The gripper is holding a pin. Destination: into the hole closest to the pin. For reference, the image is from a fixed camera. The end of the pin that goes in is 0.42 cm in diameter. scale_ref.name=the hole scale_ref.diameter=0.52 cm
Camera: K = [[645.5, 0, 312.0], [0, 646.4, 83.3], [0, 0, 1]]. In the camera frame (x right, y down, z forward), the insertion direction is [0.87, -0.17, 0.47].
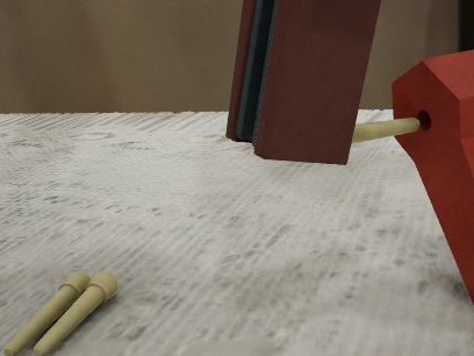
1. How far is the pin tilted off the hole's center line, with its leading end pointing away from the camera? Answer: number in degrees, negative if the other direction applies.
-5

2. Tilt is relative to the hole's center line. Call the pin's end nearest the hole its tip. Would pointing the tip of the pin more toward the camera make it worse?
Yes

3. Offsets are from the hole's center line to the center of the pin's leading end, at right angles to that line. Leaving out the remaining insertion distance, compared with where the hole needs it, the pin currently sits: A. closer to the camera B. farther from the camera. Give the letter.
B

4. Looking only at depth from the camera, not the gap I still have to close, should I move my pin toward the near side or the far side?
Toward the near side.

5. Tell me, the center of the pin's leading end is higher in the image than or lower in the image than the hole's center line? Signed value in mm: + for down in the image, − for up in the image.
0

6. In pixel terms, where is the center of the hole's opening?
(424, 120)

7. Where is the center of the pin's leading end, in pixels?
(417, 124)

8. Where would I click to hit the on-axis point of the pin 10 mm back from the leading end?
(381, 129)

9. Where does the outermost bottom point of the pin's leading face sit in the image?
(418, 131)

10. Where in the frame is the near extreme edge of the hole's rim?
(430, 118)

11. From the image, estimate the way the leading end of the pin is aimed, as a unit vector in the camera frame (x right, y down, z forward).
[0.92, -0.11, 0.39]

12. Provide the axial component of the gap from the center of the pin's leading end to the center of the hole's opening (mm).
1

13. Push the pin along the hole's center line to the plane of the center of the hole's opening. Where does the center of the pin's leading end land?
(420, 123)

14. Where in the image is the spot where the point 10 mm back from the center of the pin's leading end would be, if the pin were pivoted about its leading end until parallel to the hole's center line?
(384, 132)
